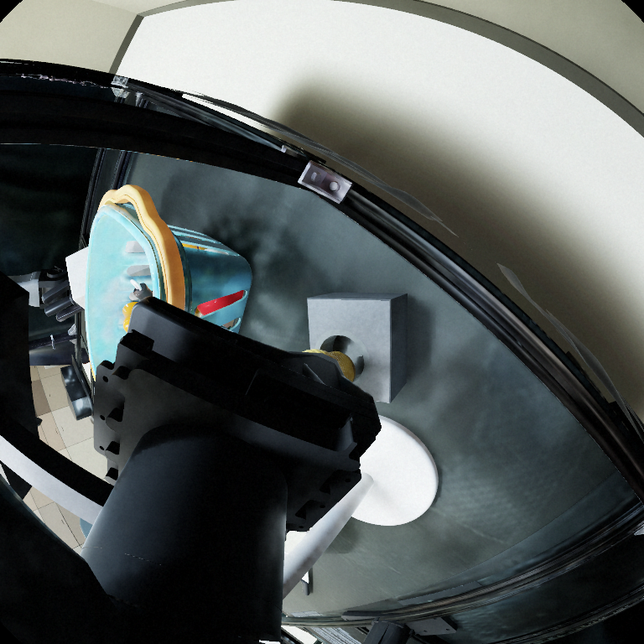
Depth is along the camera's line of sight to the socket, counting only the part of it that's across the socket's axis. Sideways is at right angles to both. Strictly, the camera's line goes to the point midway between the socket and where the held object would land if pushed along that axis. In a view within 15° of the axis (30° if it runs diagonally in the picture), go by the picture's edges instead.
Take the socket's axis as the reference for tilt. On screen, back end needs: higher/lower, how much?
Lower, 11°

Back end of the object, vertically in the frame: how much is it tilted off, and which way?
11°, up

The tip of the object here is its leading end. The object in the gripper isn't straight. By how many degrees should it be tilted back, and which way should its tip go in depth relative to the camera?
6°, tip away from the camera

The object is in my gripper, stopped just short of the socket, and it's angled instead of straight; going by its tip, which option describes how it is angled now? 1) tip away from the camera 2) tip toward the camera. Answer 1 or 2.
2

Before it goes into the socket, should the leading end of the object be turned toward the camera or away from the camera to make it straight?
away

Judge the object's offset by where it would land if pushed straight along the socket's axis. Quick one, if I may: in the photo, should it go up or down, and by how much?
Up, 6.6 mm
